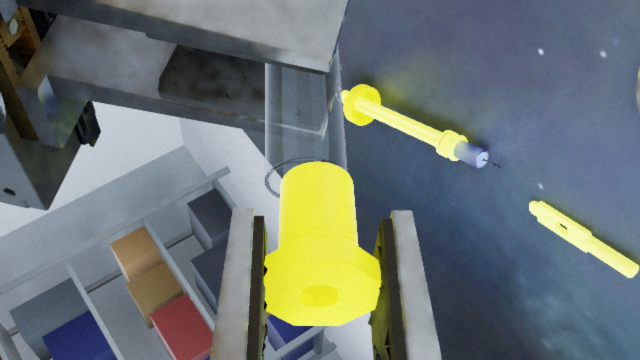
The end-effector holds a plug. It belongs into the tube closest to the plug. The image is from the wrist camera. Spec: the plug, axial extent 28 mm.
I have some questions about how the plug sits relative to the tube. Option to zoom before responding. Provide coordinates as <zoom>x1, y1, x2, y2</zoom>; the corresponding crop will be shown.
<zoom>150, 110, 390, 350</zoom>
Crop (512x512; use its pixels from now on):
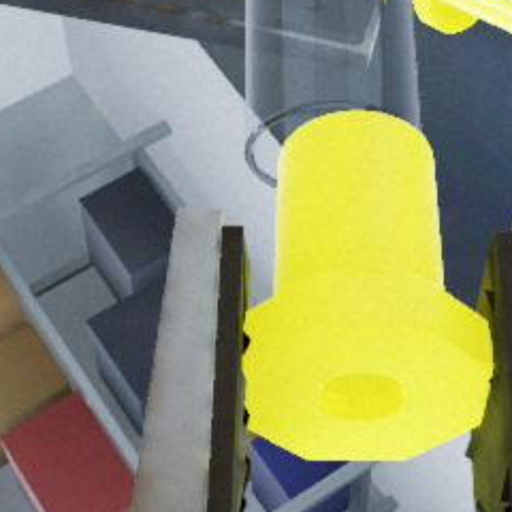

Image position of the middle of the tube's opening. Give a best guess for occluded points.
[333, 155]

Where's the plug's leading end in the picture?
[355, 160]

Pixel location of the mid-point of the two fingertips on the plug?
[362, 296]

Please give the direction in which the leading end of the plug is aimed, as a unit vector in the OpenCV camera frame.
[-0.02, -0.75, 0.66]

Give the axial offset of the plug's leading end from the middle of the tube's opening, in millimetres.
2.7 mm

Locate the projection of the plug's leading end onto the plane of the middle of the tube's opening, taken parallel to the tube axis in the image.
[355, 138]

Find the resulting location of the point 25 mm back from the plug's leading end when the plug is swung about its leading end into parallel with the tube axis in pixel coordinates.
[365, 386]

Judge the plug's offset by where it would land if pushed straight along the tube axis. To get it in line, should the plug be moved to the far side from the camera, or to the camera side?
To the far side from the camera, 3.1 mm.

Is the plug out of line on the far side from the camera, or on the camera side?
On the camera side, 3.1 mm.

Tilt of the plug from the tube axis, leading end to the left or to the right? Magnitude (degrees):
right, 1°

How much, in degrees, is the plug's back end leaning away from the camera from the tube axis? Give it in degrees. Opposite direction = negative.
-10
